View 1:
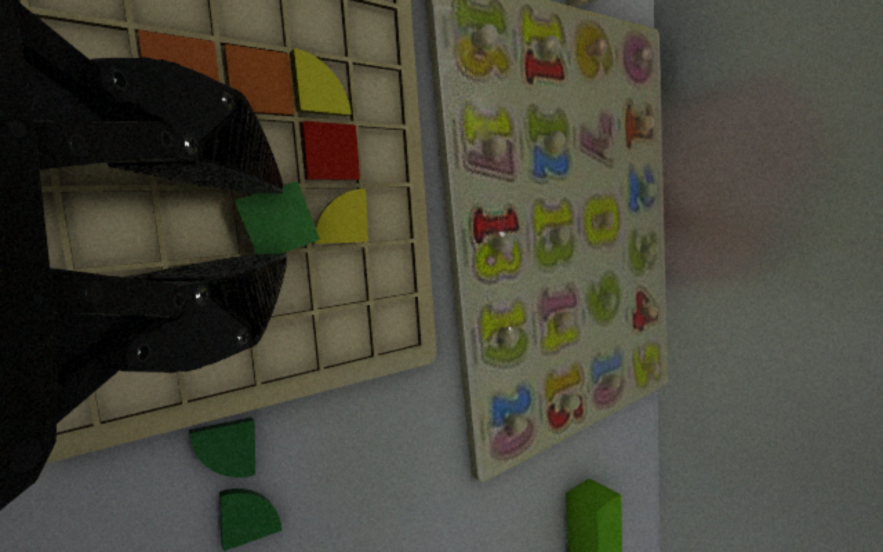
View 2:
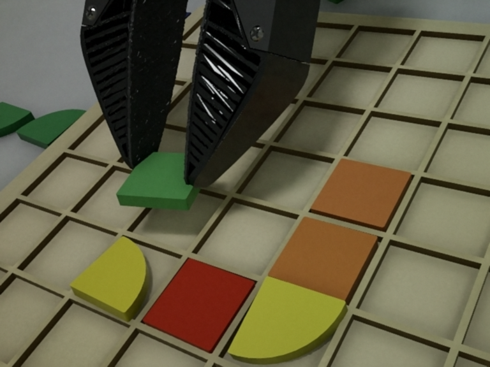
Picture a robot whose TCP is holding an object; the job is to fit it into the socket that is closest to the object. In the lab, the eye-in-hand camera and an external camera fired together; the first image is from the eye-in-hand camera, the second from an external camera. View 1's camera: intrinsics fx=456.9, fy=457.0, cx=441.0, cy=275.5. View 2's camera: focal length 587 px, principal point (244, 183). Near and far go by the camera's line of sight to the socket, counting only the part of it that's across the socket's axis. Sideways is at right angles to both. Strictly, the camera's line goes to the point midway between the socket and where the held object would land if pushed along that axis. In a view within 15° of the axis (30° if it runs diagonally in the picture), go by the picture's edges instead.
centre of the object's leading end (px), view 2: (167, 184)
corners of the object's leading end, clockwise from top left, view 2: (149, 162), (214, 165), (188, 210), (119, 205)
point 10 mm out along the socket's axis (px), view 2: (168, 194)
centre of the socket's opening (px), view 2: (177, 213)
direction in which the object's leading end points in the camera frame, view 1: [-0.44, -0.09, 0.89]
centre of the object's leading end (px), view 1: (277, 221)
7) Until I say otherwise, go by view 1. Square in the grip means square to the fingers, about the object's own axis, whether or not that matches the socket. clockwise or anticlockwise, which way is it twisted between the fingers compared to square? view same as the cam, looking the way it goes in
anticlockwise
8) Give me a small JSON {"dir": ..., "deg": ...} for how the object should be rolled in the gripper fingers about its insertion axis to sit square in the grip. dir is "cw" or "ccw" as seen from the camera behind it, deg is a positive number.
{"dir": "cw", "deg": 18}
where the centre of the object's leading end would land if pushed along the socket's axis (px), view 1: (269, 221)
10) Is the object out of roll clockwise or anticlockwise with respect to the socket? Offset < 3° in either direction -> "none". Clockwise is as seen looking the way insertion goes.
anticlockwise
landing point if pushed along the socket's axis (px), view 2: (178, 208)
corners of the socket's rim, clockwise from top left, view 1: (237, 188), (301, 187), (307, 248), (244, 253)
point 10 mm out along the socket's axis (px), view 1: (280, 219)
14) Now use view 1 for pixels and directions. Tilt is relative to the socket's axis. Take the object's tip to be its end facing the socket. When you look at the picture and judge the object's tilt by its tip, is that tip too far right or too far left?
The tip is too far right.
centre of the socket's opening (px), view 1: (274, 219)
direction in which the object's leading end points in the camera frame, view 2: [0.15, 0.80, 0.58]
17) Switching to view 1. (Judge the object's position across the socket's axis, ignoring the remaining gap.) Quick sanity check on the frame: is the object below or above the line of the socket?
Below
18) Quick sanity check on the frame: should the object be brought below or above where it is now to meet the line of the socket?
Above
